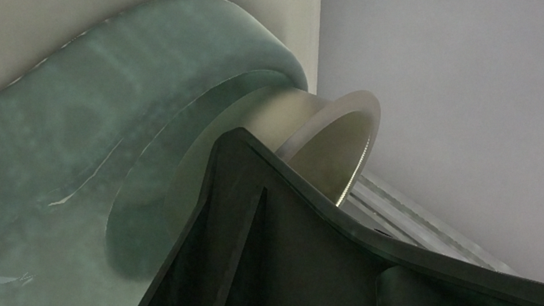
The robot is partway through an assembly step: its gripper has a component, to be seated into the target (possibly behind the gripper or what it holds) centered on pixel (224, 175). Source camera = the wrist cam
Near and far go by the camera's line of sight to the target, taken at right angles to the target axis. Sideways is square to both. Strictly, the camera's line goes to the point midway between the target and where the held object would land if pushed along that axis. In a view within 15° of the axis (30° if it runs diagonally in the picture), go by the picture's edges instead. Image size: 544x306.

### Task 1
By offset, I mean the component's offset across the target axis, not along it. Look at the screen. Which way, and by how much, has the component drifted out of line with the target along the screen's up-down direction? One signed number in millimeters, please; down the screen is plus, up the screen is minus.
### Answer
-11.4 mm

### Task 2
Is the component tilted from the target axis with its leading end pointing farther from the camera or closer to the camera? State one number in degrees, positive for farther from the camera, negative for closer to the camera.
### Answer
-1
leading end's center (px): (241, 160)
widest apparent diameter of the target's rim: 260 px
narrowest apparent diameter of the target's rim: 121 px
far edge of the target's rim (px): (259, 202)
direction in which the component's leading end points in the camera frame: [-0.74, -0.47, 0.49]
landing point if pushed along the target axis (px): (238, 157)
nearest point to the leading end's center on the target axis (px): (227, 177)
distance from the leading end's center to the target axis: 11.4 mm
